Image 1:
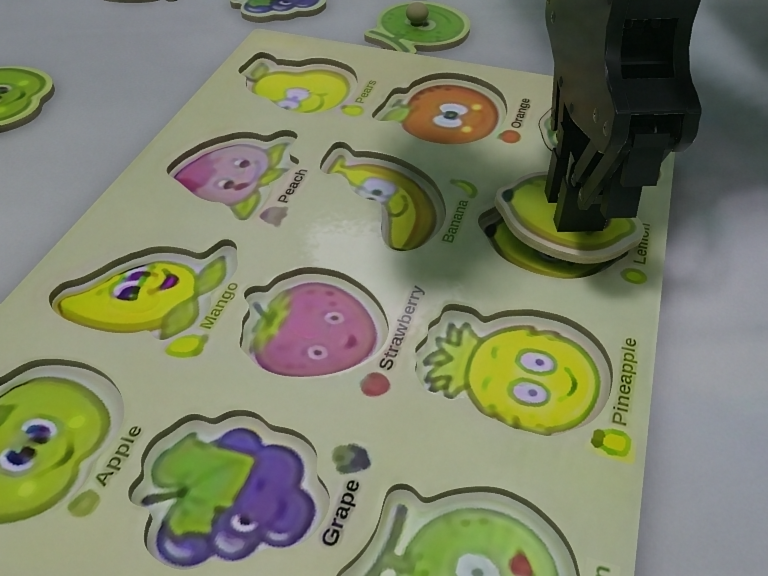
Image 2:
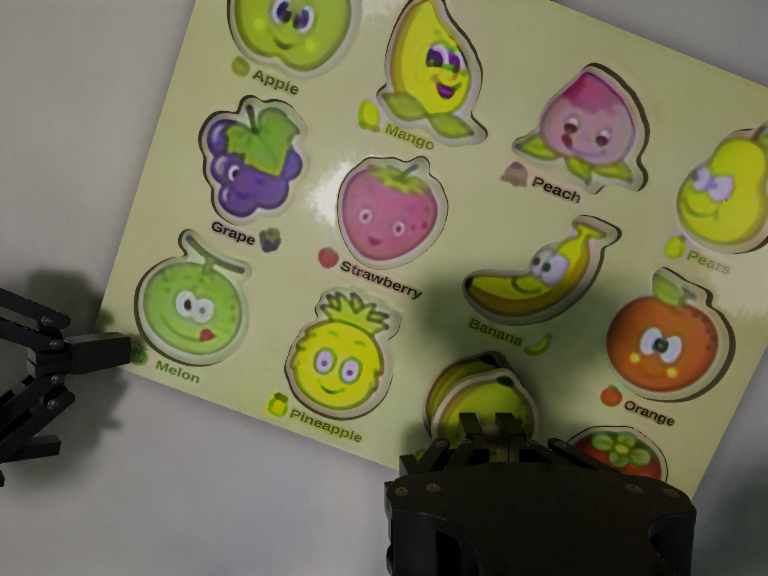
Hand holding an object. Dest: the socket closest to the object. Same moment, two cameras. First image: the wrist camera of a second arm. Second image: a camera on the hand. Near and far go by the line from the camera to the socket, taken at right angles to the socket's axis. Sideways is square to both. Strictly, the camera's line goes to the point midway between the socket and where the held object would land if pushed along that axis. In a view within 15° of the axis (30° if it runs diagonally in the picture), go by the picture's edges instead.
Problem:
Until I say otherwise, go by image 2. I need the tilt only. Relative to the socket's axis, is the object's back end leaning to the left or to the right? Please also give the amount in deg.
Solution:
3 degrees left

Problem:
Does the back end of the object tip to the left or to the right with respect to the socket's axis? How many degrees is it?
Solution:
3 degrees left

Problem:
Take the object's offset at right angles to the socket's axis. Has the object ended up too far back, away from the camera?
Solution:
Yes

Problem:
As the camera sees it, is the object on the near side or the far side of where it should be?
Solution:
the far side

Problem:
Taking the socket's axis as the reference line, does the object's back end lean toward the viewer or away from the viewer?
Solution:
Away

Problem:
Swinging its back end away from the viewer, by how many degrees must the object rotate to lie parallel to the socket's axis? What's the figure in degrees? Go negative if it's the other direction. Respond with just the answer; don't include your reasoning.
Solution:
-4

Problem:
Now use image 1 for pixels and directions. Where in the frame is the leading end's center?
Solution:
[567, 218]

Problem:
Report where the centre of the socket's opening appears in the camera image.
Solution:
[553, 231]

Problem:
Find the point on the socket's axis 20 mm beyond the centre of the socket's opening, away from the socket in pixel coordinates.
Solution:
[562, 191]

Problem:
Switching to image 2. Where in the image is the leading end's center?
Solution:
[483, 424]

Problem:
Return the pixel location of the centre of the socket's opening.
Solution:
[475, 409]

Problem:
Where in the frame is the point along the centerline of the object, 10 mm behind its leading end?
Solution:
[488, 435]

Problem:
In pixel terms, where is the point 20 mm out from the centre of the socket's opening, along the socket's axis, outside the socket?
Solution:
[485, 427]

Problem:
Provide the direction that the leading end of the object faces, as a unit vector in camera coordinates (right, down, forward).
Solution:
[0.02, -0.19, 0.98]

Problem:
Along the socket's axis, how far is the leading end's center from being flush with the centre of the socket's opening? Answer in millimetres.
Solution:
4.2 mm

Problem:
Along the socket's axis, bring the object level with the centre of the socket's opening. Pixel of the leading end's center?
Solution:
[481, 420]

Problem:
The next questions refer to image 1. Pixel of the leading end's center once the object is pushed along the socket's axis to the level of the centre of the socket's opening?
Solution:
[565, 226]

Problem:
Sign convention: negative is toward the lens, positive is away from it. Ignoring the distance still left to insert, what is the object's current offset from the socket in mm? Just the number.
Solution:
4.5

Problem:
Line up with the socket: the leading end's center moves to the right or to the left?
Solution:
Left

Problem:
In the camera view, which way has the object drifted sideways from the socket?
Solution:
To the right
